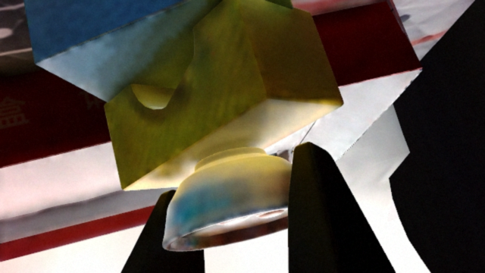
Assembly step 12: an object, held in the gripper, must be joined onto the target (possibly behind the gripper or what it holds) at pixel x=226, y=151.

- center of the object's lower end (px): (230, 160)
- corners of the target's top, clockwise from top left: (119, 192), (268, 96), (347, 105), (199, 186)
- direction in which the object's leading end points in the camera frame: [-0.23, -0.92, 0.33]
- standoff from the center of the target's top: 1.9 mm
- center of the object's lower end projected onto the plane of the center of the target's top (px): (228, 153)
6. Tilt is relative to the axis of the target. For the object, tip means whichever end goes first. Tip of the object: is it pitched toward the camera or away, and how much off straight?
Away, 2°
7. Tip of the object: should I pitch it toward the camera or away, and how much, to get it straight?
Toward, 2°
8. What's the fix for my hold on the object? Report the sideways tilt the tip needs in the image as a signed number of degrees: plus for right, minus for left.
-2°
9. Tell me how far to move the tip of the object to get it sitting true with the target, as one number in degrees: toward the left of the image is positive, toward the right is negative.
2°
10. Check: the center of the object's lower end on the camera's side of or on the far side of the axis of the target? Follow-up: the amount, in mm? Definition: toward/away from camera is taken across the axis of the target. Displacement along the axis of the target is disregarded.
2.1 mm to the far side
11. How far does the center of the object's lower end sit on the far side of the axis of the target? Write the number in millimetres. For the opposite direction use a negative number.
2.1
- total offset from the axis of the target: 2.2 mm
